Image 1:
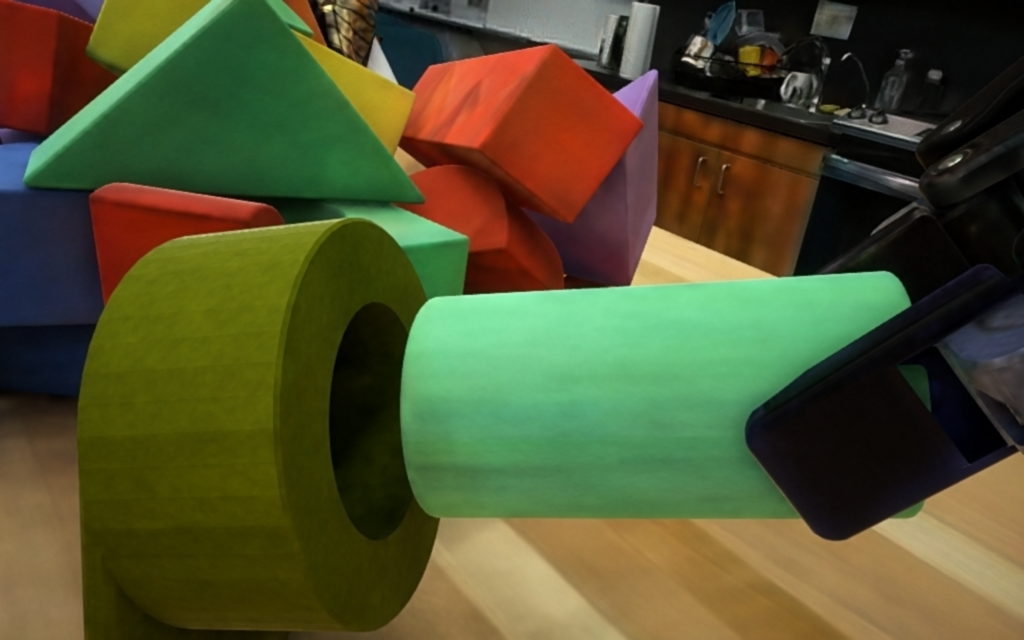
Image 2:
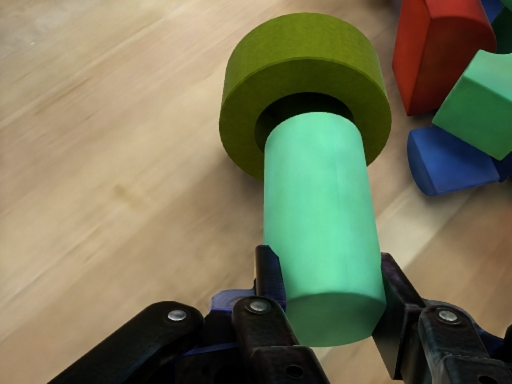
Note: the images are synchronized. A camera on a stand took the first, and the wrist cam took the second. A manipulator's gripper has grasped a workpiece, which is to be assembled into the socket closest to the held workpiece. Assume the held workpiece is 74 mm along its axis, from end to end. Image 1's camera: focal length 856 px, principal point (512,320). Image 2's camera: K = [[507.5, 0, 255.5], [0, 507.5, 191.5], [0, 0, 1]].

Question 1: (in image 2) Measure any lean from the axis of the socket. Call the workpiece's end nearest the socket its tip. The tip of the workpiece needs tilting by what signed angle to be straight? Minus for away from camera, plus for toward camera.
-2.0°
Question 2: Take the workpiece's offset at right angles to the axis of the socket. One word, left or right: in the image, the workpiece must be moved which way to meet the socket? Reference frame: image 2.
left
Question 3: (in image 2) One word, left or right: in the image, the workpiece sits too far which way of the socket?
right
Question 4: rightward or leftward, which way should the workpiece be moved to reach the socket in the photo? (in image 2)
leftward
